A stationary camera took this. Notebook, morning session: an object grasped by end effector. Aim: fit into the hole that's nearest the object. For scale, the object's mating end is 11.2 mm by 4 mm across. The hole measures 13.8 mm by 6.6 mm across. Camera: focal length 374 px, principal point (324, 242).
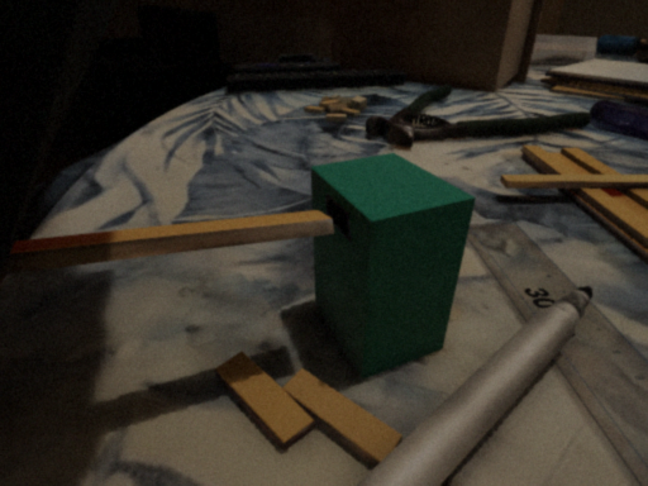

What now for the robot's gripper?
Tilt the object's tail end 5.4 deg down in the image, pivoting on its leading end. Roll it 12.3 deg clockwise, as seen from its tail end. Shift the object 1.8 mm away from the camera. Then guide it straight in.

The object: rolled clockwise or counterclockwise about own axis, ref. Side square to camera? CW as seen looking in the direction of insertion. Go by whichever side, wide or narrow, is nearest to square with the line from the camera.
Clockwise
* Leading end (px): (326, 221)
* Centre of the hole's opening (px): (338, 216)
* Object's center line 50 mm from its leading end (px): (121, 244)
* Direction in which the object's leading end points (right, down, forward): [0.92, -0.13, 0.36]
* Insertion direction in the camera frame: [0.92, -0.22, 0.33]
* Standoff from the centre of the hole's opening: 4.5 mm
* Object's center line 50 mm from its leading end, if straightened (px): (126, 264)
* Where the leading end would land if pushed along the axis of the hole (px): (340, 217)
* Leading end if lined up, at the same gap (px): (323, 219)
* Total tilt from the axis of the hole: 5.7 deg
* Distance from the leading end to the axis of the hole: 1.8 mm
